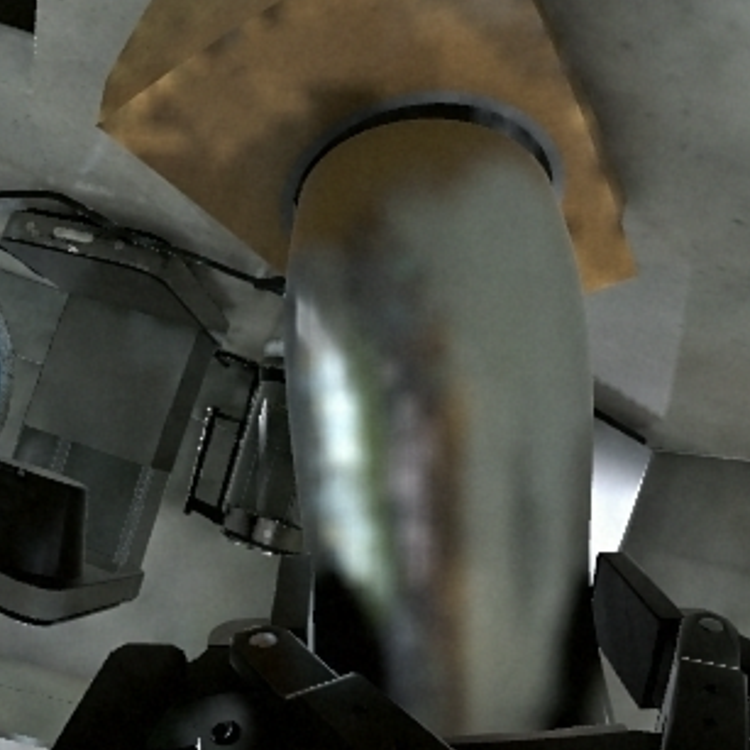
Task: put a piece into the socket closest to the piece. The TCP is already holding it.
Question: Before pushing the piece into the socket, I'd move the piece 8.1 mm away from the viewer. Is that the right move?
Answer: Not yet. Tilt the piece's rear end 7° to the right and 3° toward the viewer, pivoting on its leading end. Then make that move, and guide it straight in.
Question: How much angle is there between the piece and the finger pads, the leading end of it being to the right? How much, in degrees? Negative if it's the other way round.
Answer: 1
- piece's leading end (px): [426, 203]
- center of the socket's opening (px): [425, 206]
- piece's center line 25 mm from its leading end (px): [431, 266]
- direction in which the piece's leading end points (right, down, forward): [0.00, -0.97, 0.25]
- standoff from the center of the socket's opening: 6.7 mm
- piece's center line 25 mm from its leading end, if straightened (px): [440, 261]
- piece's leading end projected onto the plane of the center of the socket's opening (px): [422, 189]
